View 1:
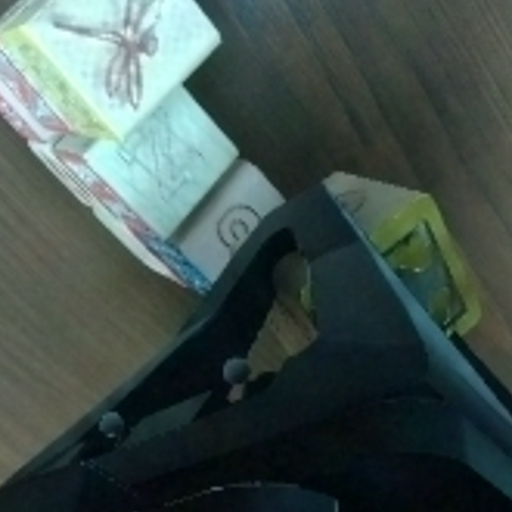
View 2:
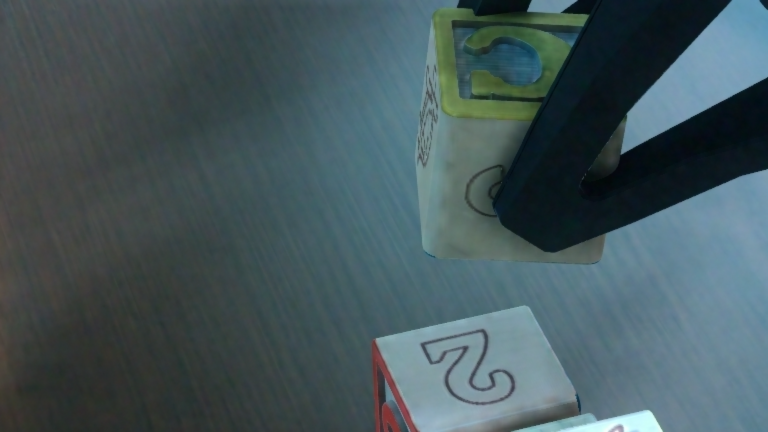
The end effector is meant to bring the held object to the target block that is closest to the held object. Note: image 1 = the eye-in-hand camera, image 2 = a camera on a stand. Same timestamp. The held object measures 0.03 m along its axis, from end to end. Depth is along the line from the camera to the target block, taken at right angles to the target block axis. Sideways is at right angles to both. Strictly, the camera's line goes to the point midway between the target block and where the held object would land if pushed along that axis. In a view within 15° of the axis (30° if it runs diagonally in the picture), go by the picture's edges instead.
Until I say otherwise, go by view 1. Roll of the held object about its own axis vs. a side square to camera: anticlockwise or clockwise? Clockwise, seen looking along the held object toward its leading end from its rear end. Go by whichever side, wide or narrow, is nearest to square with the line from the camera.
clockwise
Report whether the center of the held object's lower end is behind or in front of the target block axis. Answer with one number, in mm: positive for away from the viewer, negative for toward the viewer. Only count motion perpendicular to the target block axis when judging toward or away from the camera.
-8.7
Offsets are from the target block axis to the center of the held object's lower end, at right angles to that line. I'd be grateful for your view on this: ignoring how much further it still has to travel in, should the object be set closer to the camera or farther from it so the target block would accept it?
farther
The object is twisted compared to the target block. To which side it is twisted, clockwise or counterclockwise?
Clockwise
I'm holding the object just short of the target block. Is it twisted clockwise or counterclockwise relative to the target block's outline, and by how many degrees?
Clockwise, 14 degrees.
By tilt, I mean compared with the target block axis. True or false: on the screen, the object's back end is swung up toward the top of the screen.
False
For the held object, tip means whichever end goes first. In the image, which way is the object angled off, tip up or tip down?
Tip up
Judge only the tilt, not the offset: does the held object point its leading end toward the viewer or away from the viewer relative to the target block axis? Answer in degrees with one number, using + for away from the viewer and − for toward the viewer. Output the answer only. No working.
6
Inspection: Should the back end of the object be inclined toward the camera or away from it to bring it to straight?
The back end should be inclined 6° away from the camera.
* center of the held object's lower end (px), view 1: (315, 265)
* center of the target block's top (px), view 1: (249, 240)
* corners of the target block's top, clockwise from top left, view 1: (252, 159), (315, 231), (248, 318), (176, 249)
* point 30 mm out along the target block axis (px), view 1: (318, 263)
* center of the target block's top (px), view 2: (474, 366)
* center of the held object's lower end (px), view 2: (506, 206)
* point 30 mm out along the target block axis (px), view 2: (471, 233)
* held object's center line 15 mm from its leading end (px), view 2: (517, 135)
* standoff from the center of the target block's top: 40.4 mm
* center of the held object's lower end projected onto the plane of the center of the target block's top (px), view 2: (509, 388)
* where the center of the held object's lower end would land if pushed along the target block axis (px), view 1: (221, 232)
